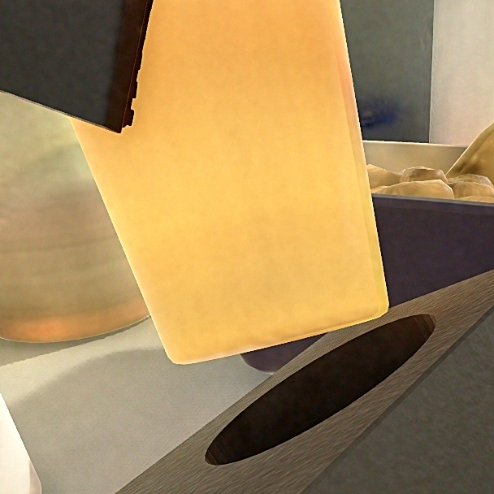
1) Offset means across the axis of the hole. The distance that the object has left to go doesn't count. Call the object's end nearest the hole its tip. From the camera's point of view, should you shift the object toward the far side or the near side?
The near side
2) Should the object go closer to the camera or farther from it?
Closer
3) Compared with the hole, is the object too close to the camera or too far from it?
Too far
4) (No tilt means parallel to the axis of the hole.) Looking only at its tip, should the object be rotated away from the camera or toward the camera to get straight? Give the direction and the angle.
Away from the camera, 9°
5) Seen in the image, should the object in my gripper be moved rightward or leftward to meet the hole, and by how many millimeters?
Rightward, 1.3 mm
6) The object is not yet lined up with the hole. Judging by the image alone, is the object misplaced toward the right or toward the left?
Toward the left
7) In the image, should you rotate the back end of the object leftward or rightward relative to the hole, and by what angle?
Leftward, 17°
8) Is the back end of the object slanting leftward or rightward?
It slants rightward.
